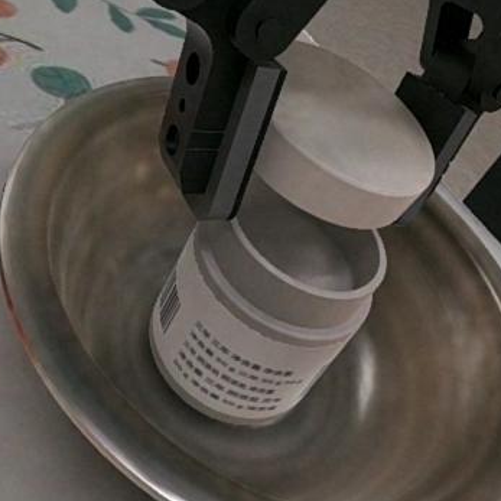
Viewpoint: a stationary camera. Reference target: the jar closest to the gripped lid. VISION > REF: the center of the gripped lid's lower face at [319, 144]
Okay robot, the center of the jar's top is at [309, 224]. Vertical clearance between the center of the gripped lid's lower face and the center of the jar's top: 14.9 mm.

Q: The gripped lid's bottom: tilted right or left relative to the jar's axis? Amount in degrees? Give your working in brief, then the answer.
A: Bottom at [319, 144]
10 mm back along its center line: [341, 115]
If it were straight, that would be at [339, 113]
The difference has a component of 3.6 px right
At about 4.27 px/mm, that's 3.6 / 4.27 = 0.8 mm
Its rear end leans asin(0.8 / 10) = 5° that way, so its bottom points left
=> 5° left
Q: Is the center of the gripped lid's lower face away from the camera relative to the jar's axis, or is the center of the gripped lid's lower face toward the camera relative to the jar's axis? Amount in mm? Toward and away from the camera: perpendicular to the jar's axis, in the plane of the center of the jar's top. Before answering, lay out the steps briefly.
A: Bottom at [319, 144], jar at [309, 224]
Gap along the axis ≈ 14.9 mm
Pushed straight on, it lands at [292, 188]
Its miss has a component of 21.3 px away from the camera
Scale that way ≈ 2.3 px/mm
Offset = 21.3 / 2.3 = 9.3 mm
=> 9.3 mm away
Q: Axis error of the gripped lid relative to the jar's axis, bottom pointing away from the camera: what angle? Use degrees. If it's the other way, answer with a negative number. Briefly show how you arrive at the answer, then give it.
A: Bottom at [319, 144]
10 mm back along its center line: [341, 115]
If it were straight, that would be at [339, 113]
The difference has a component of 0.9 px toward the camera
At about 1.81 px/mm, that's 0.9 / 1.81 = 0.5 mm
Its rear end leans asin(0.5 / 10) = 3° that way, so its bottom points away from the camera
=> 3
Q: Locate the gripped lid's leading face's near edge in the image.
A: [282, 197]
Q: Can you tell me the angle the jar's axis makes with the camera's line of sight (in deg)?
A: 54
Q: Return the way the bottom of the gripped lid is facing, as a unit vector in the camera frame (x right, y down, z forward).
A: [-0.50, 0.69, 0.52]
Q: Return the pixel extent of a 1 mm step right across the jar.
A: 4.2
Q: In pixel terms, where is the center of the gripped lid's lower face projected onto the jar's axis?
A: [338, 179]
